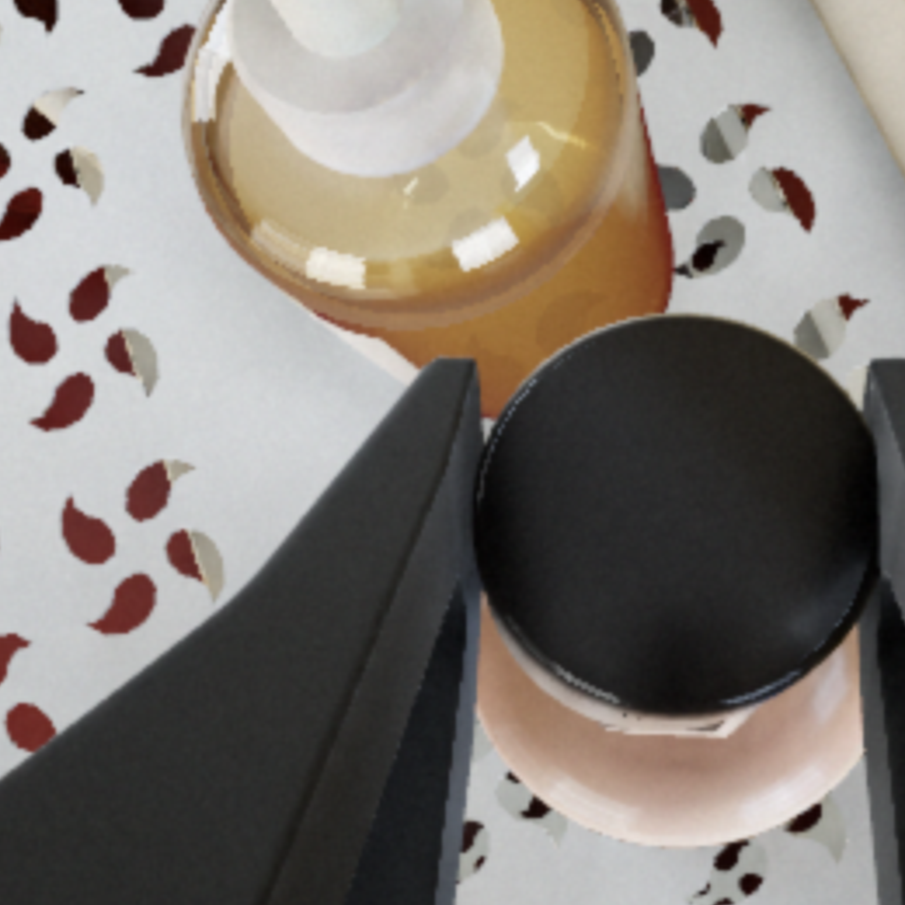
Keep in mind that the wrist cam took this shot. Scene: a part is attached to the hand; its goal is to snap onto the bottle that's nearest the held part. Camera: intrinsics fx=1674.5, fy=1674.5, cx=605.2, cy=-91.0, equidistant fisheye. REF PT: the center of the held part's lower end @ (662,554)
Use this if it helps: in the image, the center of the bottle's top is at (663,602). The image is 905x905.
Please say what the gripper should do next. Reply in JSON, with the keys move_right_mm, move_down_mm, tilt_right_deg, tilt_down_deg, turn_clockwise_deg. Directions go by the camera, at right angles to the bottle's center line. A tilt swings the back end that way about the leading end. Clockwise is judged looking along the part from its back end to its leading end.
{"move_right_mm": -0.6, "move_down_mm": 3.0, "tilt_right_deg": -6, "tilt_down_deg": 1, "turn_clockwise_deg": 0}
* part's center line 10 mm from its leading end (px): (663,535)
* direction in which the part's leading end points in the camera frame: [0.02, 0.49, 0.87]
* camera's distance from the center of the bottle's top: 13.2 cm
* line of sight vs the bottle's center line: 7°

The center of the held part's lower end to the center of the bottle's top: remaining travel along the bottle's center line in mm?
Unclear from nearly end-on: roughly 0 to 13 mm. A look from the side would settle it.
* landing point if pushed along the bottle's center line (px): (670,564)
